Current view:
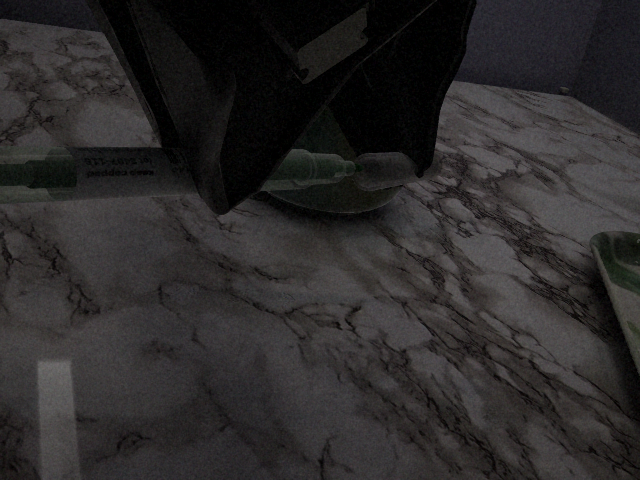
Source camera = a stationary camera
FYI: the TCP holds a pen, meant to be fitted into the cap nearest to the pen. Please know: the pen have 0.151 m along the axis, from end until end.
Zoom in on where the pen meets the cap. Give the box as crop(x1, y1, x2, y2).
crop(310, 130, 420, 240)
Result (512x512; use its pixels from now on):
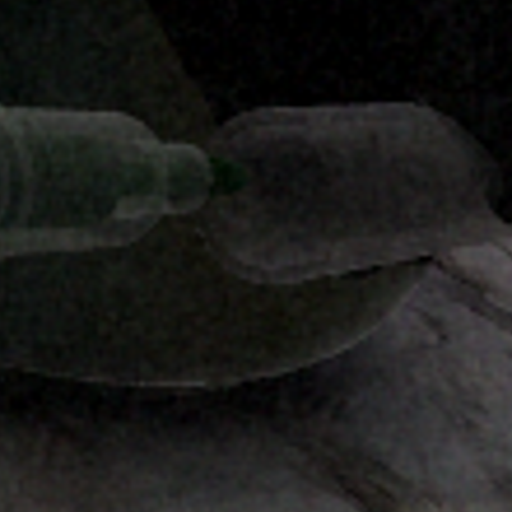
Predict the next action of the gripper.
Tilt the pen's tail end 3.2° toward the bottom of the picture and 4.2° to the near side, pivoting on its leading end. Shift the pen 1.8 mm to the far side. Then slide it straight in.
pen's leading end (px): (247, 176)
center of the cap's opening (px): (267, 197)
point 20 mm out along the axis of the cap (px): (92, 219)
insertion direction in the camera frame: [0.53, -0.13, 0.84]
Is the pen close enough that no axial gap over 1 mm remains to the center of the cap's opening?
no
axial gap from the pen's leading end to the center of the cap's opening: 5.4 mm
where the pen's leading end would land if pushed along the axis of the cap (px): (291, 171)
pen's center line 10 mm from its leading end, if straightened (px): (160, 187)
